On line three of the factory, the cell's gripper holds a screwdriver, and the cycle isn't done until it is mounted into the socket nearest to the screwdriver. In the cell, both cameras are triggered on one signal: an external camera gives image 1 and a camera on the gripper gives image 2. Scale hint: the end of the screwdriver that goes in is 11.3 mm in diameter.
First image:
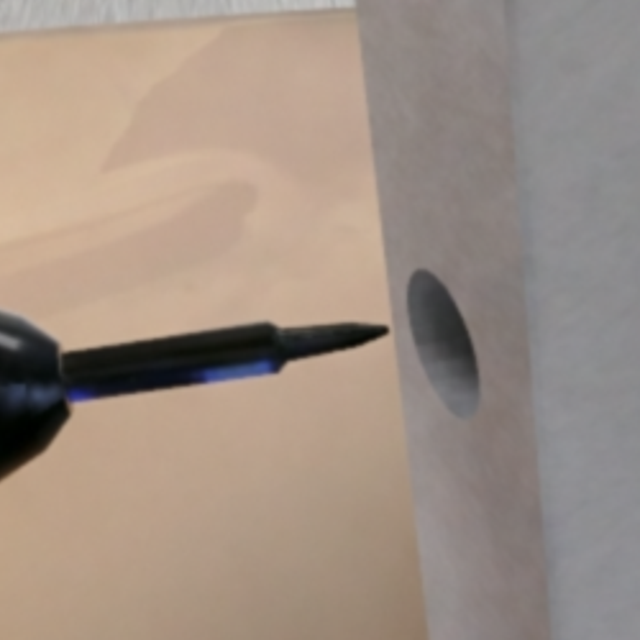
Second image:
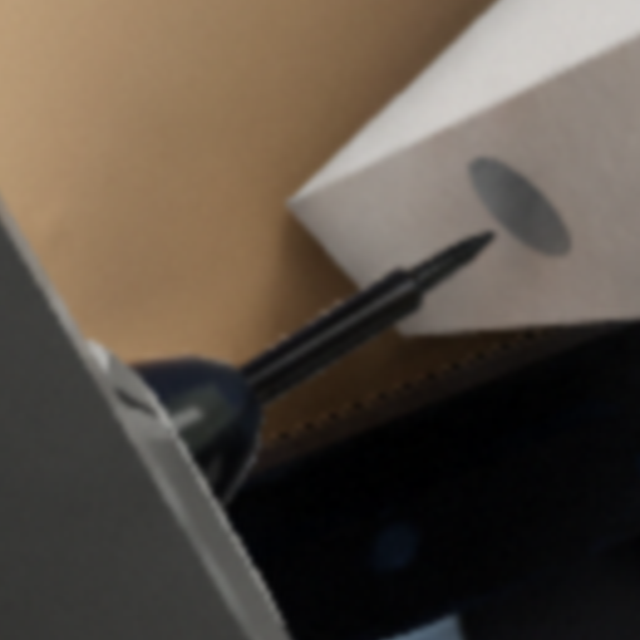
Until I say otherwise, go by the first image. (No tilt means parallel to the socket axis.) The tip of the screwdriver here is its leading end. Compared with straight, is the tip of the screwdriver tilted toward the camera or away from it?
The tip is tilted 10° toward the camera.
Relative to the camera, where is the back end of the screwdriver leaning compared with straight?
Away from the camera
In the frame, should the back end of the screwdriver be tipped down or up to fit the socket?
down
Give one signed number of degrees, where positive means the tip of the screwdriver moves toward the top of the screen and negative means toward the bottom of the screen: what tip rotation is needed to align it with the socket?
5
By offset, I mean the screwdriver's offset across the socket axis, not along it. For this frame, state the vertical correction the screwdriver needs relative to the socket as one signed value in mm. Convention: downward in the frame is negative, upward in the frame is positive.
-2.2 mm
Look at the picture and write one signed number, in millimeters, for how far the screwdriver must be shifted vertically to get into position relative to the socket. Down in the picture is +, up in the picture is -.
+2.2 mm
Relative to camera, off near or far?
Near
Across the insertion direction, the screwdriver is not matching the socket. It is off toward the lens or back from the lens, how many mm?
Toward the lens, 0.9 mm.
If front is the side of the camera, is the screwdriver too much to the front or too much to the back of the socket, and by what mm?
Too much to the front, 0.9 mm.
